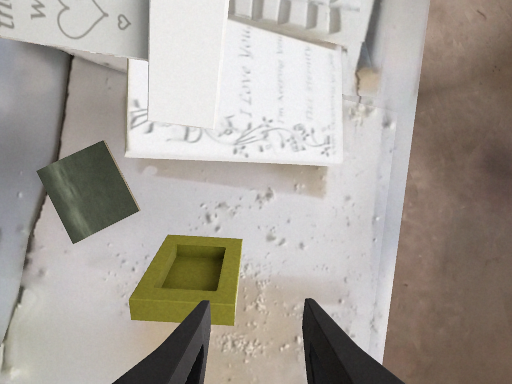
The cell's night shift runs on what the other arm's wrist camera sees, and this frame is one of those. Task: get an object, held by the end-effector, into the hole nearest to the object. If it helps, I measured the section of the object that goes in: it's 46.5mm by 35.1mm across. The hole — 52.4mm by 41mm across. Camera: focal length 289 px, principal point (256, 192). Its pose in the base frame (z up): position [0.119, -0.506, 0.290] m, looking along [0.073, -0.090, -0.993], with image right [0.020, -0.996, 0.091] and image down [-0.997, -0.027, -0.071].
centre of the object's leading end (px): (186, 120)
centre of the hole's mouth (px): (193, 265)
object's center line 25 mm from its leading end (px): (189, 76)
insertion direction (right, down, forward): [-0.06, 0.93, 0.36]
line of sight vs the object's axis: 82°
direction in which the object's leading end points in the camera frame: [-0.15, 0.93, 0.34]
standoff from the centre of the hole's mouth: 102.6 mm
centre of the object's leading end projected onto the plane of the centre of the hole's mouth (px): (190, 263)
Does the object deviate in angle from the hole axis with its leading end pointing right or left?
left
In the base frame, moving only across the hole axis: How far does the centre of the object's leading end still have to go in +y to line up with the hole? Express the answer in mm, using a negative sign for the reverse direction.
-2.4
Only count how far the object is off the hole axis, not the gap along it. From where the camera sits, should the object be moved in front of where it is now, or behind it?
in front
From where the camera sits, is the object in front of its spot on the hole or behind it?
behind
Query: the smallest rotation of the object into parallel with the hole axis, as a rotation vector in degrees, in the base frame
[-2, -1, 5]
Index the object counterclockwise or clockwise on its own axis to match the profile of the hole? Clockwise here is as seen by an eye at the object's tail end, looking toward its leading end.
clockwise
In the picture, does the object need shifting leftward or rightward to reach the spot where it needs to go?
It needs shifting rightward.
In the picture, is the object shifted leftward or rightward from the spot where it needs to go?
It's shifted leftward.
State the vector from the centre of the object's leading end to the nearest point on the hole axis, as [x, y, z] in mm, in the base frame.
[-1.0, -2.4, 2.1]
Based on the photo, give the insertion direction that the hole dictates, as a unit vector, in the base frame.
[-0.90, 0.00, -0.43]
